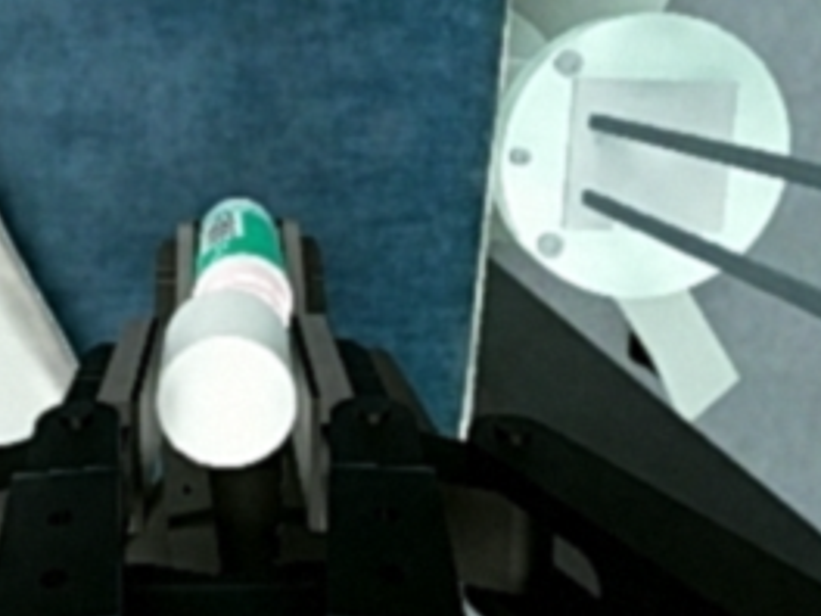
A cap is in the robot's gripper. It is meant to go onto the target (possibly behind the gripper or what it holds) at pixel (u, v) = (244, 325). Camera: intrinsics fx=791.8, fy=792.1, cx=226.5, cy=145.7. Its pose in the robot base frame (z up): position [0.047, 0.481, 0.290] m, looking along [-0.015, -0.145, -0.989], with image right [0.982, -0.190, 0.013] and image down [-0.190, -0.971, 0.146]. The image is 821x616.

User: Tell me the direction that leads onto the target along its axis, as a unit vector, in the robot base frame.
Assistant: [0.00, 0.00, -1.00]
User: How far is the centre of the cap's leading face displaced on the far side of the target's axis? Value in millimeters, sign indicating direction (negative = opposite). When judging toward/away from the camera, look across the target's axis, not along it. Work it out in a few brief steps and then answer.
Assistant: Leading end at (226, 347), target at (244, 325)
Gap along the axis ≈ 24.5 mm
Pushed straight on, it lands at (225, 306)
Its miss has a component of 19.4 px toward the camera
Scale that way ≈ 3.98 px/mm
Offset = 19.4 / 3.98 = 4.9 mm
=> -4.9
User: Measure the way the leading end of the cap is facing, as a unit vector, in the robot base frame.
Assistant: [0.02, 0.03, -1.00]
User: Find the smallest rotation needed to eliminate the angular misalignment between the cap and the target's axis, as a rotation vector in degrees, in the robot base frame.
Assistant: [-1, 1, 0]
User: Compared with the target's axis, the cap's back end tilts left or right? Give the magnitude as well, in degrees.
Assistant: Left, 1°
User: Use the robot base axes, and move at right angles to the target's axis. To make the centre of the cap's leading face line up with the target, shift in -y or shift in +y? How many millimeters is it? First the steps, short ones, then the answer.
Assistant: Move right ≈ 4.1 mm, along [0.99, -0.13, 0.00]
Move away from the camera ≈ 4.9 mm, along [-0.13, -0.99, 0.00]
y: 4.1 × -0.13 + 4.9 × -0.99 = -5.4 mm
=> -y, 5.4 mm
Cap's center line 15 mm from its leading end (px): (226, 380)
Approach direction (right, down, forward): [-0.01, -0.15, 0.99]
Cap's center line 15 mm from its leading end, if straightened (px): (227, 378)
